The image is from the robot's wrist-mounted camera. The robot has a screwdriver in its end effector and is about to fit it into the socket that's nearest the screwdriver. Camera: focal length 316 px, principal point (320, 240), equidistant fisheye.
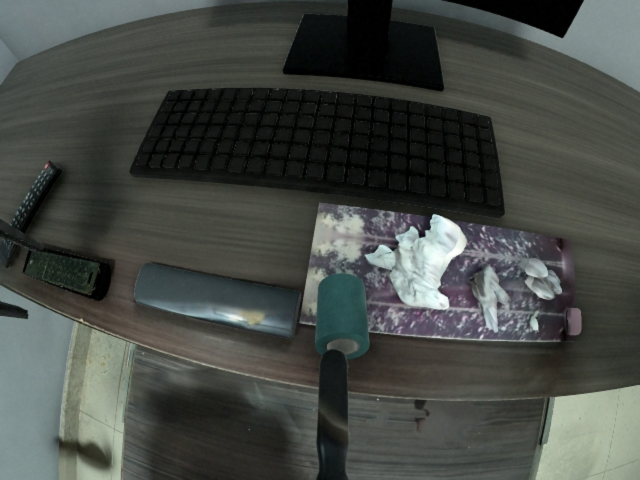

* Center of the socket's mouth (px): (342, 347)
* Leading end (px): (333, 350)
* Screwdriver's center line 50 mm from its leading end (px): (332, 422)
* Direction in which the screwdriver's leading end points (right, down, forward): [0.03, -0.64, 0.77]
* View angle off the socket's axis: 59 deg
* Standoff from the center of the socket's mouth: 3 mm
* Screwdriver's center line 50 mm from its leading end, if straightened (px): (332, 422)
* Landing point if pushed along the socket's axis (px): (333, 346)
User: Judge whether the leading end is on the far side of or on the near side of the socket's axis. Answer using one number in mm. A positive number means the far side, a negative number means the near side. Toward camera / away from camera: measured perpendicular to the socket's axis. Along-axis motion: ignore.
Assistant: 0
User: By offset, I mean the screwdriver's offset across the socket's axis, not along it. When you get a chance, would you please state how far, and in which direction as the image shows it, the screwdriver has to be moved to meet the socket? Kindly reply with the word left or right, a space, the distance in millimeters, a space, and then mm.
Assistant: right 6 mm
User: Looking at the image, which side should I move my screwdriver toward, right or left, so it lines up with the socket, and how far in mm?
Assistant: Right, 6 mm
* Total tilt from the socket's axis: 0 deg
